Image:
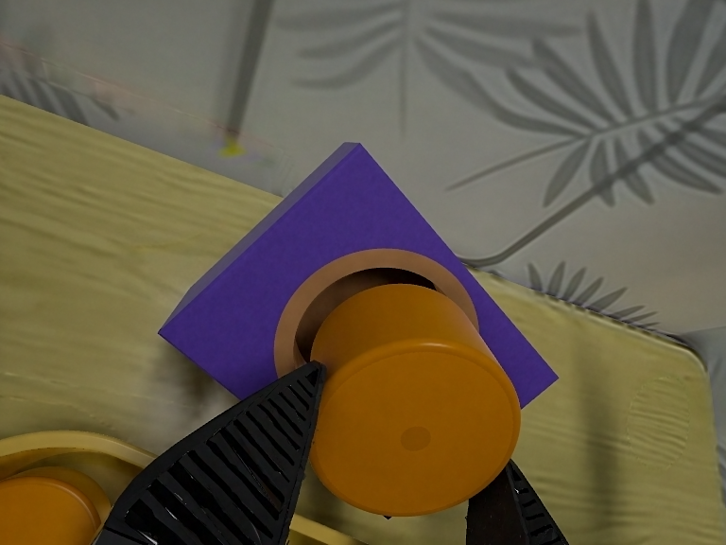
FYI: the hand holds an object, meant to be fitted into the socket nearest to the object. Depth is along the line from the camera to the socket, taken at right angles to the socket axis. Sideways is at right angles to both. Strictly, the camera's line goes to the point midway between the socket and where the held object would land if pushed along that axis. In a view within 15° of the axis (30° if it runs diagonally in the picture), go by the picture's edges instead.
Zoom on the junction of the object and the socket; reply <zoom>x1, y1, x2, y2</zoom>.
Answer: <zoom>250, 230, 560, 540</zoom>
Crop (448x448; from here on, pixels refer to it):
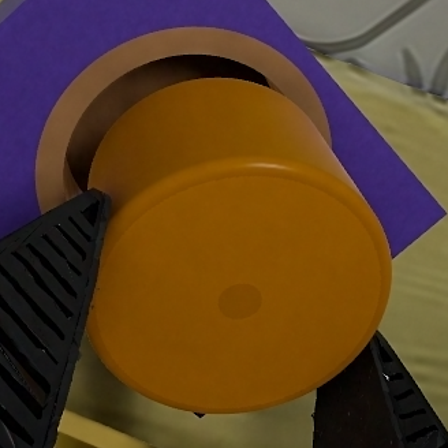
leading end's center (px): [209, 186]
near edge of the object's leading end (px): [166, 84]
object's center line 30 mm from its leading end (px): [233, 275]
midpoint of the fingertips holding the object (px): [228, 246]
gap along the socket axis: 4.2 mm
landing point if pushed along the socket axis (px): [205, 177]

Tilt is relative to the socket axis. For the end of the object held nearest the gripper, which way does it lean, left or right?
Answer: left

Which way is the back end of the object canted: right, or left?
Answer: It's canted left.

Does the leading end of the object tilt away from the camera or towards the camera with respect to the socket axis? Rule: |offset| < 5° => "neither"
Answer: neither

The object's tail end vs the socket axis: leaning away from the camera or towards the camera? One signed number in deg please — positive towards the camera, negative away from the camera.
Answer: -2

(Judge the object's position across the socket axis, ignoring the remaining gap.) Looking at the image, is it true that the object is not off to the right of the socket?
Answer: No

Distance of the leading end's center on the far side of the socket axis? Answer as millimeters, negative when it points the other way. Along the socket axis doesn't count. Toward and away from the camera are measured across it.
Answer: 2.9

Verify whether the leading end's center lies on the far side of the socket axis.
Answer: yes
